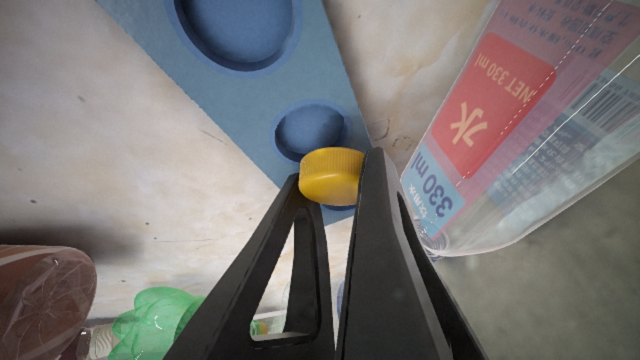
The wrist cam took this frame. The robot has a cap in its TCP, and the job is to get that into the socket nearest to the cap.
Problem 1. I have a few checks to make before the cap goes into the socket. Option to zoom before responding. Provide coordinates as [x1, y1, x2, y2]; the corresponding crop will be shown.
[240, 50, 430, 240]
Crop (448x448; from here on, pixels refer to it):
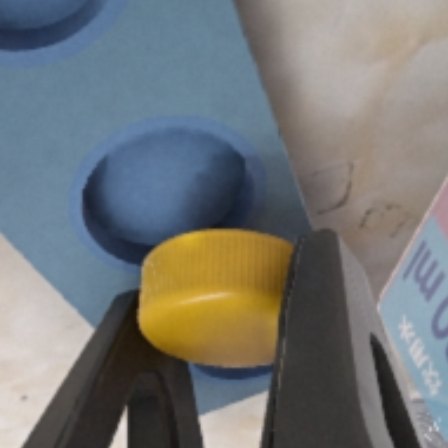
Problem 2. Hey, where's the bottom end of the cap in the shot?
[229, 277]
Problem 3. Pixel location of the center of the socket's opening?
[169, 205]
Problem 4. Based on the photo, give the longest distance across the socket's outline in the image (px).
174 px
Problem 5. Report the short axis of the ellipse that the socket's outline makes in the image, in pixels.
137 px
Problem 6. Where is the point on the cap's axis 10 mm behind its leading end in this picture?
[226, 331]
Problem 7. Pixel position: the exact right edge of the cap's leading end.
[319, 276]
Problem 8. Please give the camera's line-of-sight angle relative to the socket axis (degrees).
40°
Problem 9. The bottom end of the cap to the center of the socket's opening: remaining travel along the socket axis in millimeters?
15.8 mm
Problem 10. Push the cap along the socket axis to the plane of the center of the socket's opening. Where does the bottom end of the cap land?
[211, 217]
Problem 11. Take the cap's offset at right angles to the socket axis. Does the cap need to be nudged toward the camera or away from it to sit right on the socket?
Toward it
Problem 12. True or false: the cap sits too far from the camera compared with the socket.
True
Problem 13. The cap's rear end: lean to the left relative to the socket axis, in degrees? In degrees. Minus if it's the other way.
17
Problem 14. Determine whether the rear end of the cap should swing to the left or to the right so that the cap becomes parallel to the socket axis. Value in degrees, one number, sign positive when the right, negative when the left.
17
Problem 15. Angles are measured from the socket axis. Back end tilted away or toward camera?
away
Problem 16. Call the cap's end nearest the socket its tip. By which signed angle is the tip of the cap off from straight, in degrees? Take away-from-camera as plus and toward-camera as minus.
-12°
